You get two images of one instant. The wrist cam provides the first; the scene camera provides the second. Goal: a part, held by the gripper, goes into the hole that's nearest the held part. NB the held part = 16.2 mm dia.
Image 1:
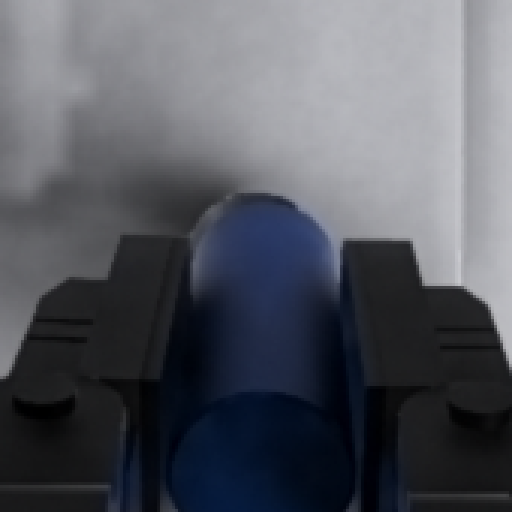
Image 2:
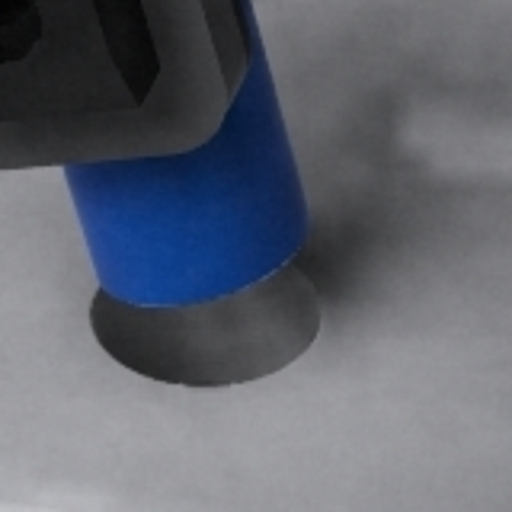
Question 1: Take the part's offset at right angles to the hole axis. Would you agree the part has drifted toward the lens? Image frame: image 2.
Yes
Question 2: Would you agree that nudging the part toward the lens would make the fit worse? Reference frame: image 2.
Yes
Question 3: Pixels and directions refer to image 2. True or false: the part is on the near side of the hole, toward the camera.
True
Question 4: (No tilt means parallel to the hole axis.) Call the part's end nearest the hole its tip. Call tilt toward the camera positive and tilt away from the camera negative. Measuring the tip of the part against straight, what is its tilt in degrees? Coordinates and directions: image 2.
+7.8°
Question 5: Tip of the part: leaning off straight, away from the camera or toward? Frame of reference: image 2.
Toward
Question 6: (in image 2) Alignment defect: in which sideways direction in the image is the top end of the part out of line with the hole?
Left
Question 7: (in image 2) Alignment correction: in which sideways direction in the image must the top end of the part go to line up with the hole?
Right
